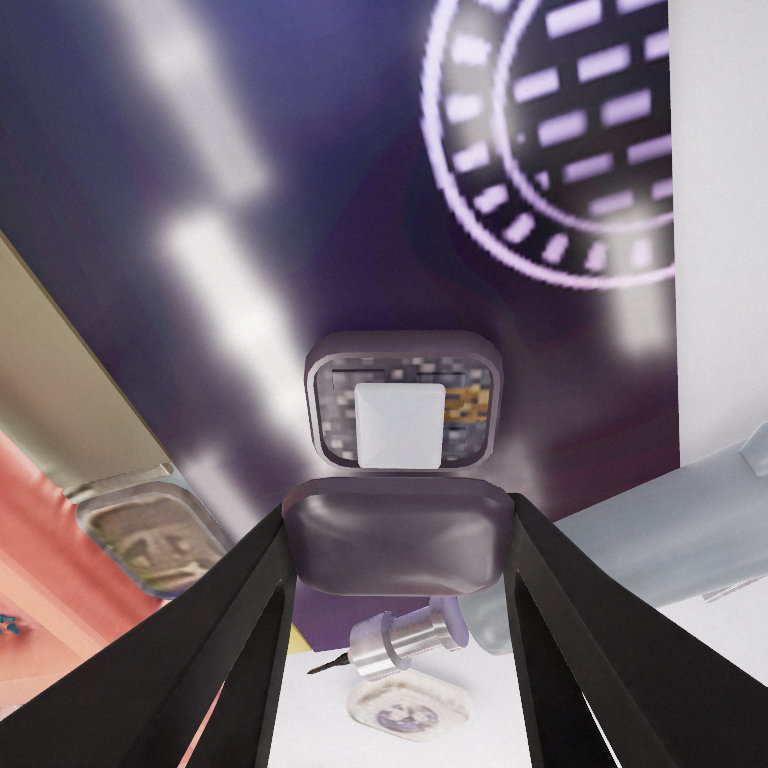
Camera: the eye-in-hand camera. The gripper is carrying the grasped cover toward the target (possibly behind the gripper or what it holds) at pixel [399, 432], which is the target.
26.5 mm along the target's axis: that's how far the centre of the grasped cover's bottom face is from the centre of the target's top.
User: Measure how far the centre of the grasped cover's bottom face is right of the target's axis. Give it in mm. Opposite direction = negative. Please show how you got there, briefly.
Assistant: Leading end at (398,535), target at (399,432)
Gap along the axis ≈ 26.5 mm
Pushed straight on, it lands at (399,443)
Its miss has a component of 0.1 px left
Scale that way ≈ 4.33 px/mm
Offset = 0.1 / 4.33 = 0.0 mm
Answer: 0.0
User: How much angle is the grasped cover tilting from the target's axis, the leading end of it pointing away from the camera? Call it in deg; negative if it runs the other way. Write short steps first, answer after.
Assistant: If it were straight, the grasped cover would be seen about 51° from end-on
It's seen about 56° from end-on
Its rear end leans 56 - 51 = 5° away from the camera, so its leading end points toward the camera
Answer: -5
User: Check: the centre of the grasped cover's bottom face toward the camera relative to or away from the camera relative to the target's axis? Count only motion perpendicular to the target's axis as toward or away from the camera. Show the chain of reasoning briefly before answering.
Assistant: Leading end at (398,535), target at (399,432)
Gap along the axis ≈ 26.5 mm
Pushed straight on, it lands at (399,443)
Its miss has a component of 10.9 px away from the camera
Scale that way ≈ 3.27 px/mm
Offset = 10.9 / 3.27 = 3.3 mm
Answer: Away
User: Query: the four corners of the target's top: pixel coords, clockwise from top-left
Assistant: (353,389), (446,390), (441,471), (357,470)
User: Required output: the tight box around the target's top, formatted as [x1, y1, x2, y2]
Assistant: [353, 389, 446, 471]
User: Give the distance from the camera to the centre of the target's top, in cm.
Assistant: 12.8 cm
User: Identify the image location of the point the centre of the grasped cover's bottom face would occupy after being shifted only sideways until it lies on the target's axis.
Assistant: (398,524)
